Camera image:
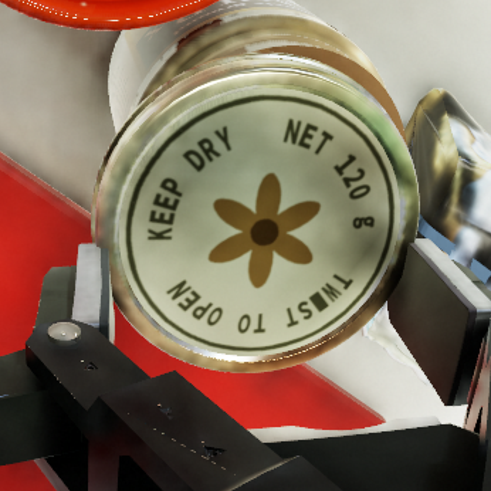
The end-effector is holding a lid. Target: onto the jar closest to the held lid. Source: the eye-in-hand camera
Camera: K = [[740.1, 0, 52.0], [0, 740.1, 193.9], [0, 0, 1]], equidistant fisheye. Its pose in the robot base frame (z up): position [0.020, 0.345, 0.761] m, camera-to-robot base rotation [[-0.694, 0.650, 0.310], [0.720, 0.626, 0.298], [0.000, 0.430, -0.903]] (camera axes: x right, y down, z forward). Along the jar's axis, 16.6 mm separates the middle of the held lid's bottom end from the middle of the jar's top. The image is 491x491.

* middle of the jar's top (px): [283, 179]
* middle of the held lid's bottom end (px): [257, 217]
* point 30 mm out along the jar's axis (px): [322, 239]
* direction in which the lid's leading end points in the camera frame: [0.06, -0.35, 0.94]
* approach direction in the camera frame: [0.00, -0.43, 0.90]
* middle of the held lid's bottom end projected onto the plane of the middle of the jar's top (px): [240, 186]

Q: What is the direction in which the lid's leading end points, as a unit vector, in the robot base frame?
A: [0.02, 0.11, -0.99]

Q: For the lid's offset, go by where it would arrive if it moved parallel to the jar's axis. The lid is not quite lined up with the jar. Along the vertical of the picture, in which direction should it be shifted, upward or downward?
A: Upward

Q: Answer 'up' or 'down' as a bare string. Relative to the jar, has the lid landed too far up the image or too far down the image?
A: down

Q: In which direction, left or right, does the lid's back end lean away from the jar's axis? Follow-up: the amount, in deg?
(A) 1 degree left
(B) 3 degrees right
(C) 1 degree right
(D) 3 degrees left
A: D

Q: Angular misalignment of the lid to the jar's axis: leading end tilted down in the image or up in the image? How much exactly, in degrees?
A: down, 5 degrees

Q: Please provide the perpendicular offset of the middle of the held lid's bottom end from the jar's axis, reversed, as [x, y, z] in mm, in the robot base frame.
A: [-8.7, 6.5, 0.0]

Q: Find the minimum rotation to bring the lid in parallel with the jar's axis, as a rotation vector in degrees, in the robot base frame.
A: [-6, 1, 0]
